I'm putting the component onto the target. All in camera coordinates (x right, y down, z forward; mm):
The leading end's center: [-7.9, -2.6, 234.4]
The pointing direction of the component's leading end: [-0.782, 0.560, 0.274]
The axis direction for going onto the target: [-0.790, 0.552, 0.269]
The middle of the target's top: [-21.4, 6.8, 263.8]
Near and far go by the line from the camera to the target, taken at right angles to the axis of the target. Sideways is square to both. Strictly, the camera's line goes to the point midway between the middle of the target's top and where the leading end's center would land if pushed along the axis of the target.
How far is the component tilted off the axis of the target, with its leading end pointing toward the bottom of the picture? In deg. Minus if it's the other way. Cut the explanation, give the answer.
1
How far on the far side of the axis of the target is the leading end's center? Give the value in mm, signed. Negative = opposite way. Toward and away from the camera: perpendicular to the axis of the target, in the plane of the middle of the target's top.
-23.8
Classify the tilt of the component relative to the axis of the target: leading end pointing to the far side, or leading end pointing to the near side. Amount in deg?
0 degrees
